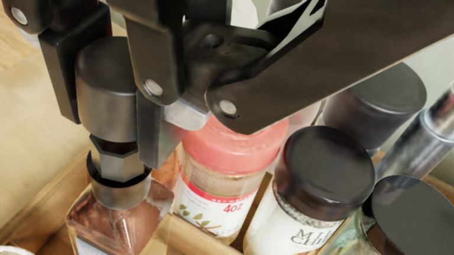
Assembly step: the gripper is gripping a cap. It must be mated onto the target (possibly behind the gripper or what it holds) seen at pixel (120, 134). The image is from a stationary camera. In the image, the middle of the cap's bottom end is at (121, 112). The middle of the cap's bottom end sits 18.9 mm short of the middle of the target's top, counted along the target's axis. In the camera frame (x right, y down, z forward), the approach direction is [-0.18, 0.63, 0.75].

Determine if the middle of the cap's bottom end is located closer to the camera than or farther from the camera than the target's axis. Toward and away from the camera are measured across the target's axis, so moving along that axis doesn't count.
Closer
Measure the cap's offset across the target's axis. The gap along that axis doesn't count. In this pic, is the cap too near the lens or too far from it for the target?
Too near
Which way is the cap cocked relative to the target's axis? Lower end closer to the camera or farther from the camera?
Closer
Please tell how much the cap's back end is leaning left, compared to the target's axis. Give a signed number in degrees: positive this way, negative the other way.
-4
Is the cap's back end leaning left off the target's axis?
No
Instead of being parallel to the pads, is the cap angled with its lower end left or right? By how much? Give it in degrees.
0°
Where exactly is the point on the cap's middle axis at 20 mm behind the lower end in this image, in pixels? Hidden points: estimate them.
(124, 62)
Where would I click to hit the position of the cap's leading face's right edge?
(162, 112)
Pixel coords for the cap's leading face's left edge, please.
(78, 111)
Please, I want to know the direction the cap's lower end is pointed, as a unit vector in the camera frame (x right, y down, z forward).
[-0.23, 0.68, 0.70]
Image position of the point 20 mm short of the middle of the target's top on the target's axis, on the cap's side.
(119, 96)
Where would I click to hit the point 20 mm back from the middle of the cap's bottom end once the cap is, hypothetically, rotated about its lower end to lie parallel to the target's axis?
(120, 65)
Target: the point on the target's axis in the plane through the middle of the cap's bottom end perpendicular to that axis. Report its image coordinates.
(119, 98)
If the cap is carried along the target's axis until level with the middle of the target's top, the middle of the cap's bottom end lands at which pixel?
(122, 147)
